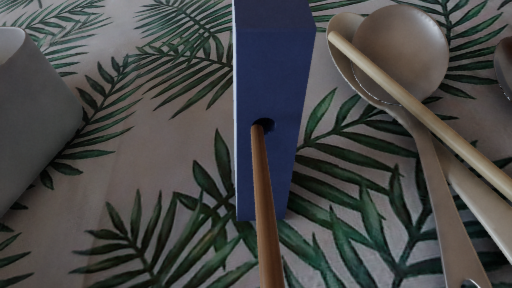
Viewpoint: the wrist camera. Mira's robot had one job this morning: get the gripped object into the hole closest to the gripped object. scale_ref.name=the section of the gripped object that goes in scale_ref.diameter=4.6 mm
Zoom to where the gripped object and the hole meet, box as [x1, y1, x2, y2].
[230, 80, 360, 210]
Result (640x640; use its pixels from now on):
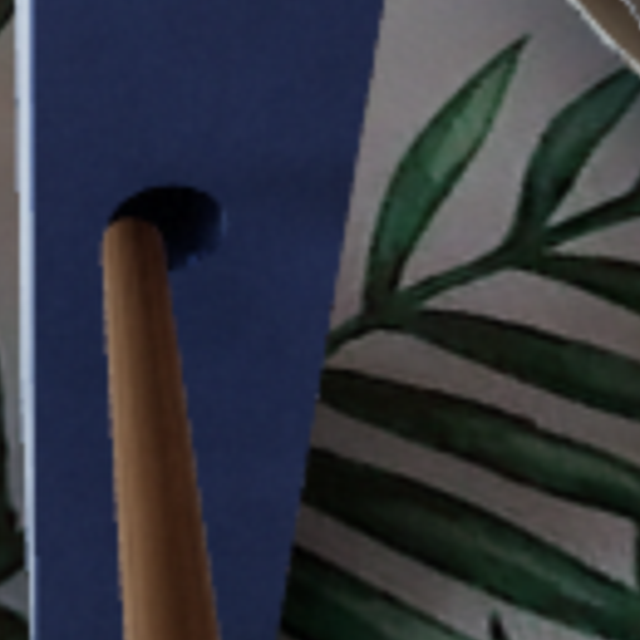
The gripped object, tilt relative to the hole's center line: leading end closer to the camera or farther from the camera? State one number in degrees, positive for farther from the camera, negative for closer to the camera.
0
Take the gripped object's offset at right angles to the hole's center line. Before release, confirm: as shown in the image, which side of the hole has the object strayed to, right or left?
Left
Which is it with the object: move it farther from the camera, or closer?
Move it farther from the camera, 3.5 mm.
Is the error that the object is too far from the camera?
No
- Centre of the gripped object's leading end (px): [131, 231]
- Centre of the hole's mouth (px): [167, 228]
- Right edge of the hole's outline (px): [227, 222]
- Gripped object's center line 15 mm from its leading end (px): [151, 429]
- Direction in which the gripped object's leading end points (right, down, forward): [-0.07, -0.74, 0.67]
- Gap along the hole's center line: 3.4 mm
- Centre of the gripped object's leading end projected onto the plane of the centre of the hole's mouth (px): [127, 192]
